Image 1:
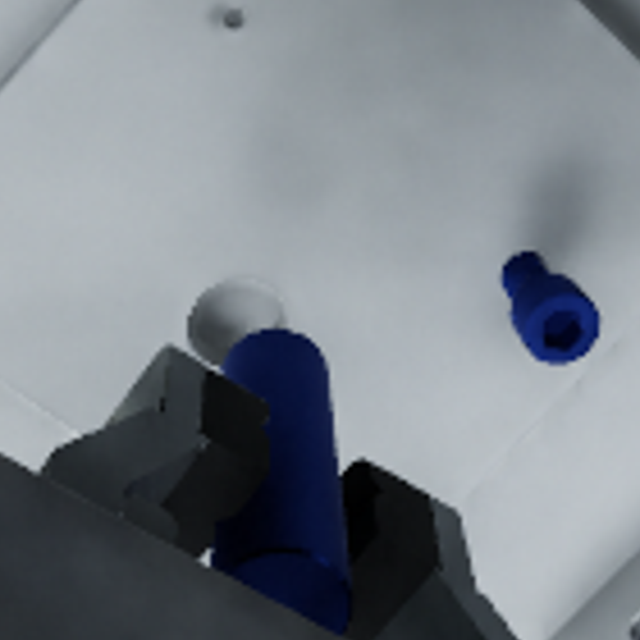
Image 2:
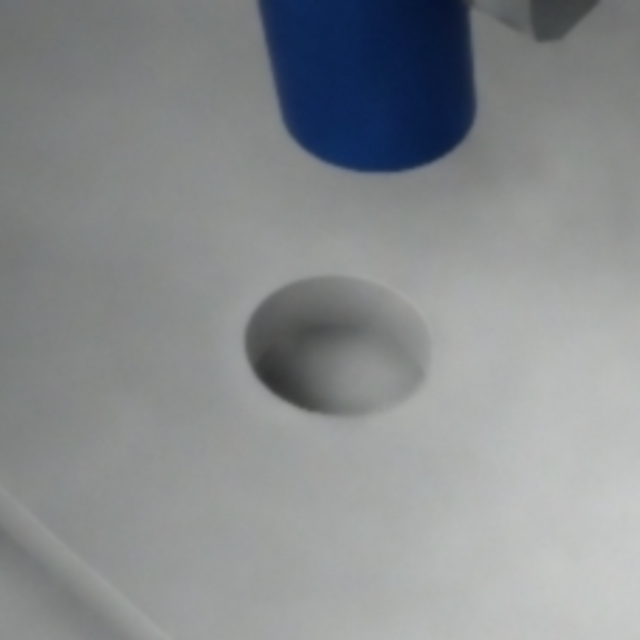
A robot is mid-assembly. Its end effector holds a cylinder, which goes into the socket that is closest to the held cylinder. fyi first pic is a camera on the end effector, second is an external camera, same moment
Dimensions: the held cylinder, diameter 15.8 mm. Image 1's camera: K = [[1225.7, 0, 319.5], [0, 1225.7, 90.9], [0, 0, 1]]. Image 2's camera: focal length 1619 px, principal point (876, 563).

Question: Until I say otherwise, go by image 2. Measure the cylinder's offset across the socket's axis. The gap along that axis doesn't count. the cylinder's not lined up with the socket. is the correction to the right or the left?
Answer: to the left

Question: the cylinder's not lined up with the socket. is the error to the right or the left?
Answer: to the right

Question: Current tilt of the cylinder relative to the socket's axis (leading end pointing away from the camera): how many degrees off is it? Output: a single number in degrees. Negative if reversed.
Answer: 0

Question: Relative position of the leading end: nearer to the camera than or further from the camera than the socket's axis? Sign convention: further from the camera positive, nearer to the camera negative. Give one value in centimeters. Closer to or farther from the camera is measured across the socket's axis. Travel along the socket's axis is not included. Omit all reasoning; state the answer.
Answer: +0.48

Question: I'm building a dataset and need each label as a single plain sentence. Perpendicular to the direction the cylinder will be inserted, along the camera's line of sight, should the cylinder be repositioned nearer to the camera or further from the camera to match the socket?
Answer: It should be repositioned nearer to the camera.
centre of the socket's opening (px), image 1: (237, 325)
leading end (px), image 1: (274, 375)
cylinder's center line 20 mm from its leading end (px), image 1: (276, 454)
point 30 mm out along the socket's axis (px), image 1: (259, 423)
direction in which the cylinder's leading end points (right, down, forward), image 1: [-0.05, -0.30, 0.95]
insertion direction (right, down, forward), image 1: [-0.16, -0.29, 0.94]
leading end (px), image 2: (379, 107)
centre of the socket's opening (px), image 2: (340, 342)
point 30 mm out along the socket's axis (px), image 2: (339, 105)
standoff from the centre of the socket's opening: 2.55 cm
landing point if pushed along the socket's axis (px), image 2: (375, 305)
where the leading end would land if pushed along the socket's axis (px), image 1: (254, 297)

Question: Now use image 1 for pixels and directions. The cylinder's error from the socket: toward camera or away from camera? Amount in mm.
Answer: Toward camera, 4.3 mm.

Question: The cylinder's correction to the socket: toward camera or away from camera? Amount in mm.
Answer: Away from camera, 4.3 mm.
